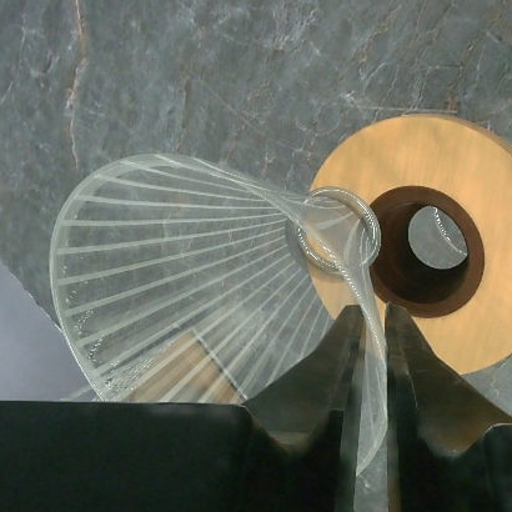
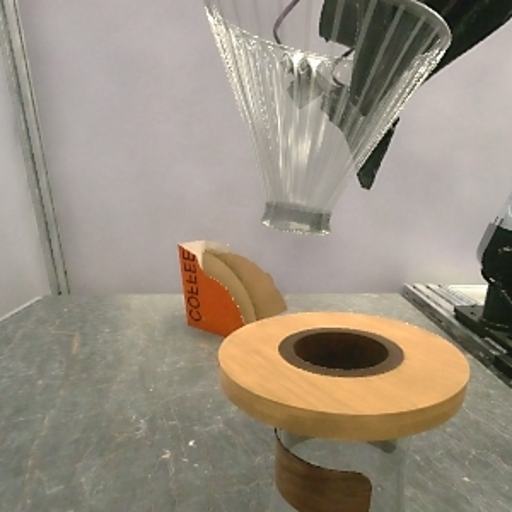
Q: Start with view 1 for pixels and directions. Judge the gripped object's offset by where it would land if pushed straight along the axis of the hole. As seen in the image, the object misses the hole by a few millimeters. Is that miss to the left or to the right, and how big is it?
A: To the left, 8.3 mm

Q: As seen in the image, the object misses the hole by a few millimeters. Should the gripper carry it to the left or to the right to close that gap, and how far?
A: To the right, 8.3 mm

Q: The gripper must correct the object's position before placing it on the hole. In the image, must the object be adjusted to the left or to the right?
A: To the right

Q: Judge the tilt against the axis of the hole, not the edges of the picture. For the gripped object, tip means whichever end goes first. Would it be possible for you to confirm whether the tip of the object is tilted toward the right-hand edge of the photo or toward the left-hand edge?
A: It is tilted toward the left-hand edge.

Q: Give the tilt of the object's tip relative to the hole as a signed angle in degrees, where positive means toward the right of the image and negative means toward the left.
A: -5°

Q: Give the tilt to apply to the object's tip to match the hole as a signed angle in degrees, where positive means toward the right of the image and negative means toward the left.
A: +5°

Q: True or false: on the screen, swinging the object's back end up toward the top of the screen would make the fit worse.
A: False

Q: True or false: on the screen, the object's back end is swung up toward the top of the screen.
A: False

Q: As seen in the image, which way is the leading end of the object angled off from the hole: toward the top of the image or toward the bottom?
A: top

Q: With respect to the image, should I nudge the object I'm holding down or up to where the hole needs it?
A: down

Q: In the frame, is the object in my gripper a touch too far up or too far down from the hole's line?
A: up

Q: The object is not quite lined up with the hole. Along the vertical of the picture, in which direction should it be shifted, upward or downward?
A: Downward
